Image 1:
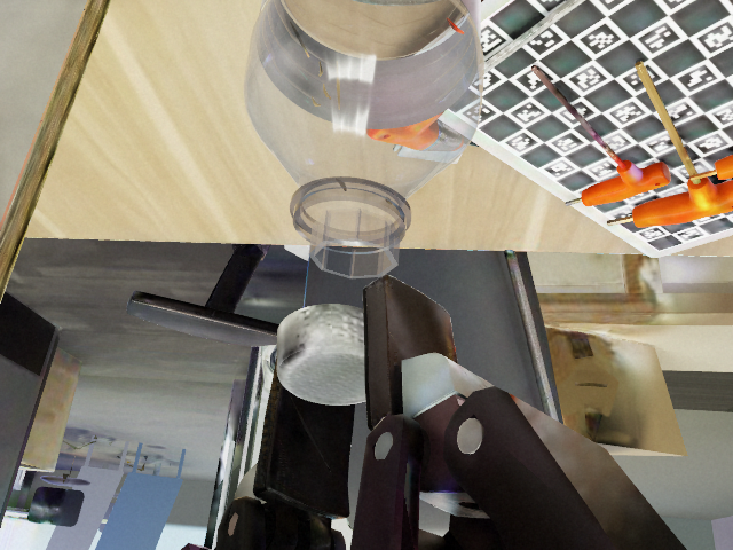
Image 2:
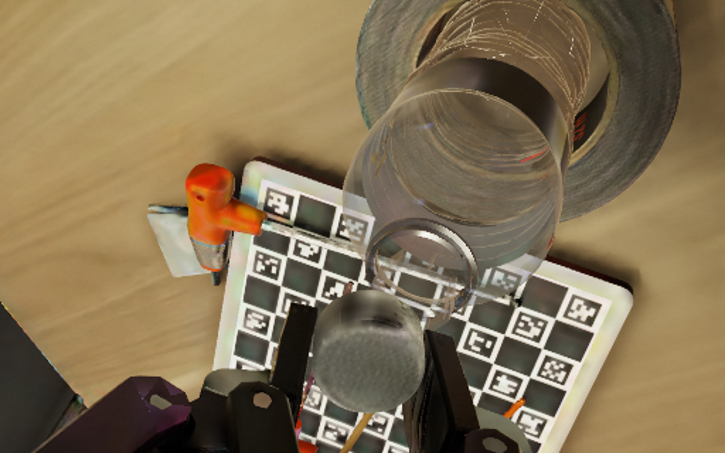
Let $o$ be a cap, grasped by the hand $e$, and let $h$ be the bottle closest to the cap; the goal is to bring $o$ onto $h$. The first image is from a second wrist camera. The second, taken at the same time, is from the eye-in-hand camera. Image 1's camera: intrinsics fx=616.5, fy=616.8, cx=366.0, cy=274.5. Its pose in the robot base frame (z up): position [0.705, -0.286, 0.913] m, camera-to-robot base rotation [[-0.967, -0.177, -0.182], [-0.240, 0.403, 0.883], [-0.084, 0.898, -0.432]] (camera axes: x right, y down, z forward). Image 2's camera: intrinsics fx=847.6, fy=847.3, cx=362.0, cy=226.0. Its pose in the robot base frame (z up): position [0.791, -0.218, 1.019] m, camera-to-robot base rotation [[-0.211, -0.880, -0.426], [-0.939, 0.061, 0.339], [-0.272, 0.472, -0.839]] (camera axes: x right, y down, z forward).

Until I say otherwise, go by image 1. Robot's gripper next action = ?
Tilt the cap's rear end 4.4° to the left and 14.8° away from the viewer, pivoting on its leading end. Shift the cap 2.6 mm to the right and 5.6 mm toward the viewer. Then guide it straight on.
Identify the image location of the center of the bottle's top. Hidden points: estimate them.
(353, 259)
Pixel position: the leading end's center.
(334, 337)
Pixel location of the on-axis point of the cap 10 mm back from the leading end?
(333, 374)
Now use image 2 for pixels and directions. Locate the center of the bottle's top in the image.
(411, 301)
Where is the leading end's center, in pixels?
(368, 338)
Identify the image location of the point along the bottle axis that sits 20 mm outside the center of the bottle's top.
(391, 349)
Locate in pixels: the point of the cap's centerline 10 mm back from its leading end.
(368, 364)
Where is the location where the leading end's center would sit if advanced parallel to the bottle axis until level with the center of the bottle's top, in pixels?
(387, 296)
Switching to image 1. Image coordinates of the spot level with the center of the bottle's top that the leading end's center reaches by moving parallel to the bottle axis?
(341, 268)
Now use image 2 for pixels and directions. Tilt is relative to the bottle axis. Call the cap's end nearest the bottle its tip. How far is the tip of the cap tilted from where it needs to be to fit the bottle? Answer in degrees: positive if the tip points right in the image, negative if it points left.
-14.1°
